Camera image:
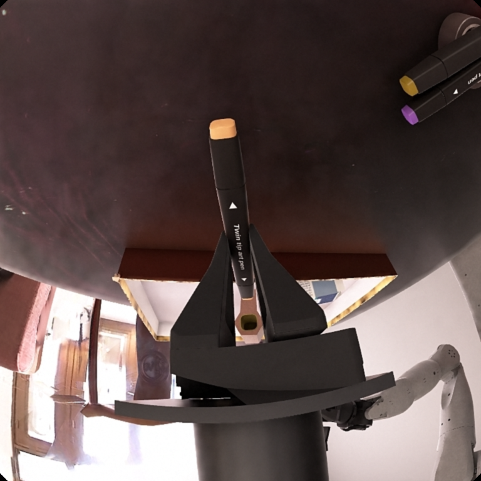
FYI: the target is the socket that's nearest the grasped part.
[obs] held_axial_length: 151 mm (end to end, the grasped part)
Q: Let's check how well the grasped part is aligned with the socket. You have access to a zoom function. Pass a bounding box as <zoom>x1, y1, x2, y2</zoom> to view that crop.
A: <zoom>220, 250, 320, 350</zoom>
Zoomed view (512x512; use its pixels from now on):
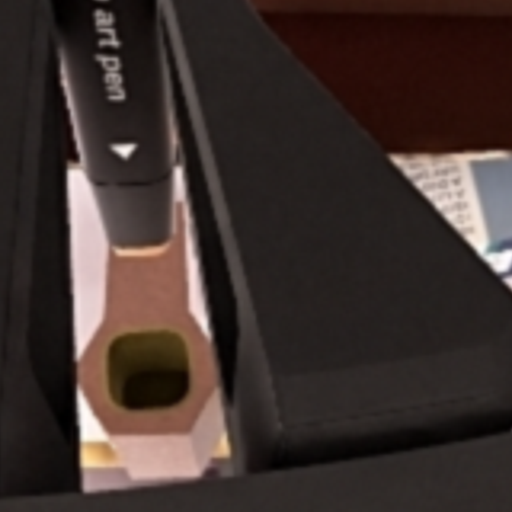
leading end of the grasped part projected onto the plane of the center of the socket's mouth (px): (176, 373)
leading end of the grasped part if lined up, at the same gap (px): (101, 225)

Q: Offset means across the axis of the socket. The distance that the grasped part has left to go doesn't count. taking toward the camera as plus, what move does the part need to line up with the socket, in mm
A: -3.0 mm

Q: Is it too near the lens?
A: Yes
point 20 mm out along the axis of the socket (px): (140, 345)
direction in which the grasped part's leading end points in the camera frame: [0.09, 0.64, 0.76]

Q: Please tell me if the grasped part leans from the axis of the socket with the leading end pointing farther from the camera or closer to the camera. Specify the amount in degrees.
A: closer, 3°
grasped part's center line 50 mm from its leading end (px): (117, 70)
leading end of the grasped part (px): (140, 230)

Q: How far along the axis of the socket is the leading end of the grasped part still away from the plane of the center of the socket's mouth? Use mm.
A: Can't tell exactly from this far: roughly 85 to 115 mm. A closer look would settle it.
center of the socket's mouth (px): (148, 369)
